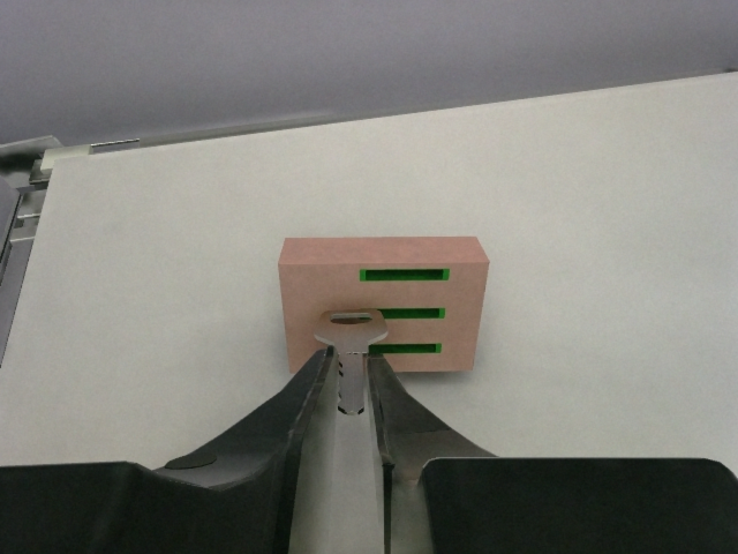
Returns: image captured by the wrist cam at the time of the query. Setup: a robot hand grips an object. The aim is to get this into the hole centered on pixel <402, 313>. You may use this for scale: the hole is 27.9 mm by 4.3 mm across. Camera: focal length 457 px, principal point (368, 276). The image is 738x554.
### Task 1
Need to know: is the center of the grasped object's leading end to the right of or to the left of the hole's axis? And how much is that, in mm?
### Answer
18.9 mm left
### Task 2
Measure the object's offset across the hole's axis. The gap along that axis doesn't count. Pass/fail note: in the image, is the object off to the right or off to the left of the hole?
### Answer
Off to the left
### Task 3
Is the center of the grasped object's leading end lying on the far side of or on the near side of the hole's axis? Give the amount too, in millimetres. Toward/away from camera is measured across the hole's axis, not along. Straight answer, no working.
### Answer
4.8 mm to the near side
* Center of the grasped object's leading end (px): (351, 311)
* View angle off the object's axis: 33°
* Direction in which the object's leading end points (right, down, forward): [-0.03, -0.48, 0.88]
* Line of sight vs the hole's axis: 35°
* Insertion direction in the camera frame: [-0.03, -0.50, 0.86]
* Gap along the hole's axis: 2.9 mm
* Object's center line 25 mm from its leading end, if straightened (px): (351, 356)
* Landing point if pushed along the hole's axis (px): (351, 306)
